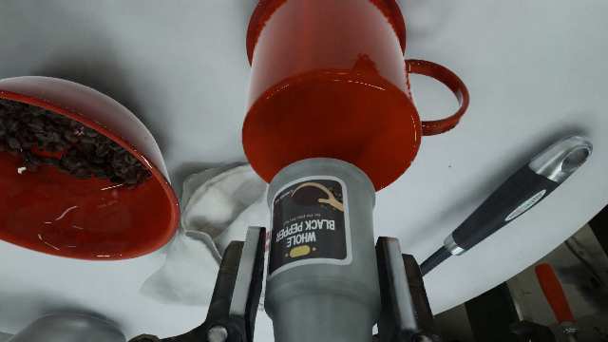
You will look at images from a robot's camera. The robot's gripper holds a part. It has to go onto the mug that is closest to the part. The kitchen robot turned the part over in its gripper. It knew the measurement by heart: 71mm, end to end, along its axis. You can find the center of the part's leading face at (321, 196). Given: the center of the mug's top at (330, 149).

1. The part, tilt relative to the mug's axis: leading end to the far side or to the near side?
Far side
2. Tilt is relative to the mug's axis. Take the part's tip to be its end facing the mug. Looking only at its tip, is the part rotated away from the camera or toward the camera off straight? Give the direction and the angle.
Away from the camera, 4°
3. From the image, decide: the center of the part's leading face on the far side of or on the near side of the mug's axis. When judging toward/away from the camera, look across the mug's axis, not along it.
Far side
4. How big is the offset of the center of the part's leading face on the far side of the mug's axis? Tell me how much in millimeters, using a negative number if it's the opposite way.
7.8
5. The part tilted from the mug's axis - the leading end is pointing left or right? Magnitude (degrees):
Left, 1°
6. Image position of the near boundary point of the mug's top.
(330, 74)
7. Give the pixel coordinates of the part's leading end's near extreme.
(319, 155)
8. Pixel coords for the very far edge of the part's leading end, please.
(322, 229)
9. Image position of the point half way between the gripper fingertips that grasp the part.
(320, 242)
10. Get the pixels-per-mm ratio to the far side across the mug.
1.6
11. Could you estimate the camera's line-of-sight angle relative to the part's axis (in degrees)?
48°
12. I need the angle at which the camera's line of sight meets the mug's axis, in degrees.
45°
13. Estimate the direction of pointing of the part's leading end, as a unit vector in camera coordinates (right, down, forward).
[0.02, -0.69, 0.72]
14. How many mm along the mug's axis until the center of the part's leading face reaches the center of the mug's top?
20.0 mm
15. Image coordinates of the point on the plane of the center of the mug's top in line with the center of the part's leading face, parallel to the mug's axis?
(320, 162)
